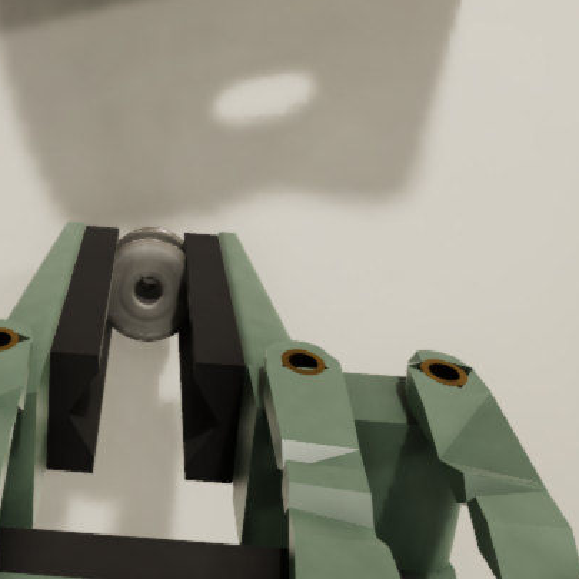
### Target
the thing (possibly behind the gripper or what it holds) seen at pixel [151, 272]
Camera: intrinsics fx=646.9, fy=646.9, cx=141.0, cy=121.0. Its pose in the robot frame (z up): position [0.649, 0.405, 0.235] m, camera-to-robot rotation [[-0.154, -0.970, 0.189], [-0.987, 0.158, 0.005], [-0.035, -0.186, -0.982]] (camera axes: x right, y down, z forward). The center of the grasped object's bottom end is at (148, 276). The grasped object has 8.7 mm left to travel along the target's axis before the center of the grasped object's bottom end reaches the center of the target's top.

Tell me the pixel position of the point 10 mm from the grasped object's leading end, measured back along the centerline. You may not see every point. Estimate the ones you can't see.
(148, 288)
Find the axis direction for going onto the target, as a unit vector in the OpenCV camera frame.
[0.03, 0.19, 0.98]
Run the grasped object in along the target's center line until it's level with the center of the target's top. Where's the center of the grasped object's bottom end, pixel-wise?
(149, 275)
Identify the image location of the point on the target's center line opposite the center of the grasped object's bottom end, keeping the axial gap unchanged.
(150, 274)
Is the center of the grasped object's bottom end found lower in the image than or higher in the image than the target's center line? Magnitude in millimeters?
lower, 0.5 mm
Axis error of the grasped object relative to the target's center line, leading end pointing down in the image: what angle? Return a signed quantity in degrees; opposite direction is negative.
-12
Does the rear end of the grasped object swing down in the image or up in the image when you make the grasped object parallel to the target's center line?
up
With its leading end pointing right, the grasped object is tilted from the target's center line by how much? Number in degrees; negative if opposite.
-1
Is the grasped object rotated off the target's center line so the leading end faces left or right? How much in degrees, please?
left, 1°
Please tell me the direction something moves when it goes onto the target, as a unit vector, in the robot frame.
[0.00, 0.00, -1.00]
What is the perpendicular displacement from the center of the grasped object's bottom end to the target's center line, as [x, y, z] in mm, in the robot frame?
[0.5, -0.6, 0.0]
